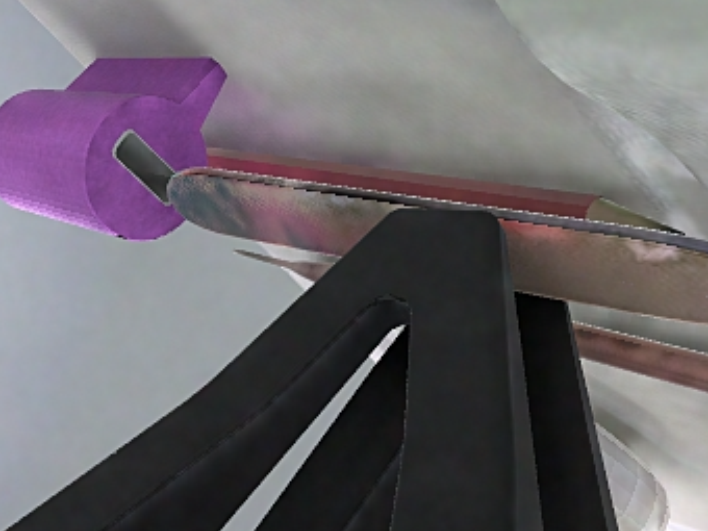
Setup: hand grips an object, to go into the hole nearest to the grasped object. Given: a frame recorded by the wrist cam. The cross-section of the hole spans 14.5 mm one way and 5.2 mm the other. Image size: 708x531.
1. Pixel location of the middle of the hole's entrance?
(149, 168)

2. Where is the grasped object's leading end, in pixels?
(171, 194)

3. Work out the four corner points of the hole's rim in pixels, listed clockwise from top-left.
(130, 129), (183, 181), (167, 205), (112, 153)

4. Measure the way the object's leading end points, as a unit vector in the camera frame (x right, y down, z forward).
[-0.71, -0.03, 0.70]

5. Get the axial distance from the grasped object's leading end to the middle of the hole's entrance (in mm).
2.4

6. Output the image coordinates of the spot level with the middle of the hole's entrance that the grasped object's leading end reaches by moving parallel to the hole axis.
(163, 192)

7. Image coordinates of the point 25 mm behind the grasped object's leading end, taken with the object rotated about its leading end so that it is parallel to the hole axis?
(265, 213)

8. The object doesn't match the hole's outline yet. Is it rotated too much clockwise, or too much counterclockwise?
It's rotated too much clockwise.

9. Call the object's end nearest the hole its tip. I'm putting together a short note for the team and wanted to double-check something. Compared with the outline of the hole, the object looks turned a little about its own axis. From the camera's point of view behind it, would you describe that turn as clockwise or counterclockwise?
Clockwise

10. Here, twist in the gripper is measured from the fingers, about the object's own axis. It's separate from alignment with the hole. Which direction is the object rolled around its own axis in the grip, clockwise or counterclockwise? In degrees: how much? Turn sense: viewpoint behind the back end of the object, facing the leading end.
21° clockwise

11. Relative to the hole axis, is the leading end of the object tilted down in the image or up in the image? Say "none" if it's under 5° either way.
none

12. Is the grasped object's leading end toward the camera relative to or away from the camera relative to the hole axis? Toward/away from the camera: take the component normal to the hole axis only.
away

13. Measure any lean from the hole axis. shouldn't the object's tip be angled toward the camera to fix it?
no
